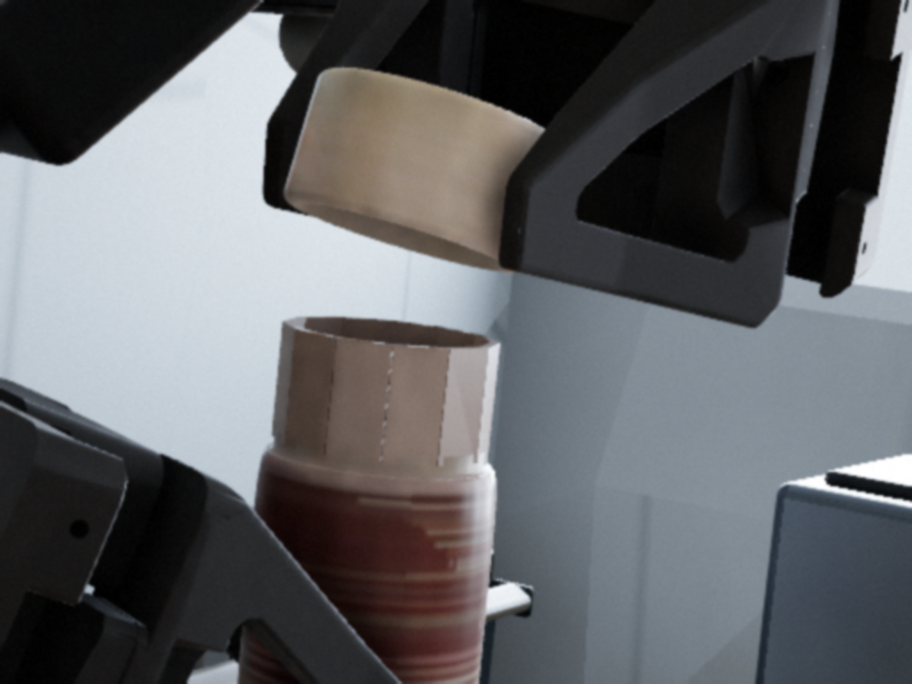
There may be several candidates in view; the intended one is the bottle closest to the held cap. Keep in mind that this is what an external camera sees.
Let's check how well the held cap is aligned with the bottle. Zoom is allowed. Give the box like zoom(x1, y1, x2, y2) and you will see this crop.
zoom(220, 30, 610, 420)
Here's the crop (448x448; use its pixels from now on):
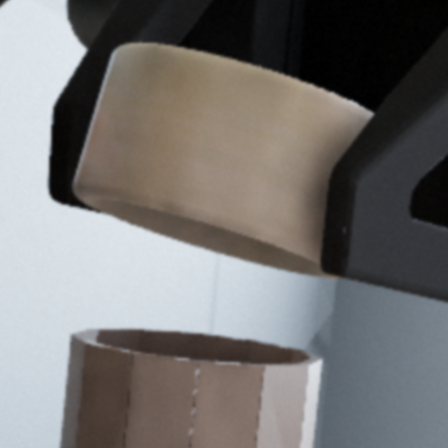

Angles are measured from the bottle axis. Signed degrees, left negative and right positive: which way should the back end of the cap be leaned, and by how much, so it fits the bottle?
-12°

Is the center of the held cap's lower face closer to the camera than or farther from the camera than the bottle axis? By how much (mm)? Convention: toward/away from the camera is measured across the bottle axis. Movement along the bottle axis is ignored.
Unclear from this view: somewhere between 4.0 mm closer and 7.0 mm farther. A closer look or another angle would help.

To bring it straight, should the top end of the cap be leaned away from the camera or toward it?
Lean it 9 degrees toward the camera.

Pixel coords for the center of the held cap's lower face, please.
(209, 239)

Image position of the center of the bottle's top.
(196, 345)

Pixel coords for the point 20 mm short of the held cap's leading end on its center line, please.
(251, 99)

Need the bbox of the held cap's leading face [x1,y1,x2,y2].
[69, 194, 348, 282]

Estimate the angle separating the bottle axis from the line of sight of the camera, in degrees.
83 degrees

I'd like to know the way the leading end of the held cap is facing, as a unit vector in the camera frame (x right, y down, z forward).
[-0.29, 0.96, -0.05]

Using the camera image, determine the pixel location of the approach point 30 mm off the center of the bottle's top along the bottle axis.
(217, 127)

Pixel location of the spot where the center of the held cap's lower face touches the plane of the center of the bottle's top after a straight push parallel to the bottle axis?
(199, 345)

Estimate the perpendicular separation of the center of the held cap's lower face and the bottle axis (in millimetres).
0.4 mm
